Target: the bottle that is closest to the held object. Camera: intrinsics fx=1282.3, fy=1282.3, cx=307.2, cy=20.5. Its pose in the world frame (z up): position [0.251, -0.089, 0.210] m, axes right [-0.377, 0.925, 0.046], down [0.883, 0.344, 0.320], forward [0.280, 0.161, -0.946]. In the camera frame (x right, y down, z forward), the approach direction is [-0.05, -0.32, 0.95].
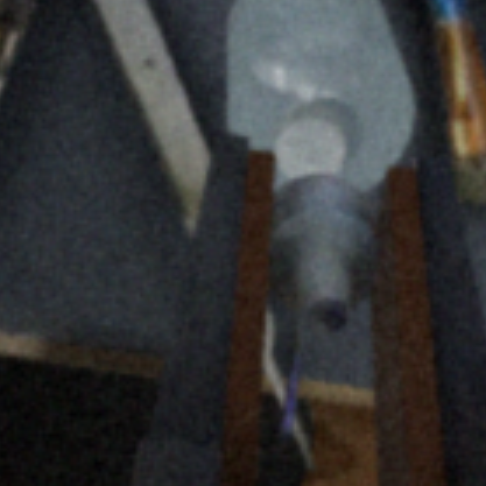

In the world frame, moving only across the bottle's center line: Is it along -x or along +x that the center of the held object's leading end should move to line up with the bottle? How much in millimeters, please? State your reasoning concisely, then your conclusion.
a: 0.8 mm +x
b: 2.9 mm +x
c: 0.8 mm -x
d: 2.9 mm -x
Move right ≈ 0.0 mm, along [-0.47, 0.88, 0.00]
Move farther from the camera ≈ 3.3 mm, along [0.88, 0.47, 0.00]
x: 0.0 × -0.47 + 3.3 × 0.88 = 2.9 mm
So: b
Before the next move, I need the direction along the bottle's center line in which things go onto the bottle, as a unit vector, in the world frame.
[0.00, 0.00, -1.00]
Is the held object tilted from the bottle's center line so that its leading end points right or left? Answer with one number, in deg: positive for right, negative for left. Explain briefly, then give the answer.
Leading end at (318, 225)
30 mm back along its center line: (331, 374)
If it were straight, that would be at (335, 377)
The difference has a component of 4.0 px left
At about 10.8 px/mm, that's 4.0 / 10.8 = 0.4 mm
Its tail end leans asin(0.4 / 30) = 1° that way, so its leading end points right
So: 1
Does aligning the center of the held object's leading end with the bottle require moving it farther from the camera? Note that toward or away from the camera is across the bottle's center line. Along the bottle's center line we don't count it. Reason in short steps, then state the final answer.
Leading end at (318, 225), bottle at (309, 151)
Gap along the axis ≈ 27.3 mm
Pushed straight on, it lands at (307, 129)
Its miss has a component of 22.1 px closer to the camera
Scale that way ≈ 6.77 px/mm
Offset = 22.1 / 6.77 = 3.3 mm
So: yes
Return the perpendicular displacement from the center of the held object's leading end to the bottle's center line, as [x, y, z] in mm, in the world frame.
[2.9, 1.5, 0.0]
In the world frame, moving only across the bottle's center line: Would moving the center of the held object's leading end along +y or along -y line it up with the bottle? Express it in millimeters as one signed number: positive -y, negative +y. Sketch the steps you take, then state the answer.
Move right ≈ 0.0 mm, along [-0.47, 0.88, 0.00]
Move farther from the camera ≈ 3.3 mm, along [0.88, 0.47, 0.00]
y: 0.0 × 0.88 + 3.3 × 0.47 = 1.6 mm
So: -1.6
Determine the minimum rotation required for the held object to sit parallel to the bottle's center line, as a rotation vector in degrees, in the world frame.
[-1, 0, 0]
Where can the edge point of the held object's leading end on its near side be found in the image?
(312, 173)
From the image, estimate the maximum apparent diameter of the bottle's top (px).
71
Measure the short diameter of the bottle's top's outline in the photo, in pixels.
65
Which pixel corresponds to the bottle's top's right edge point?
(345, 147)
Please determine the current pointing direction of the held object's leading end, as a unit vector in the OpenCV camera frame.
[-0.03, -0.31, 0.95]
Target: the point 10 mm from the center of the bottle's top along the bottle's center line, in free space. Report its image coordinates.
(313, 184)
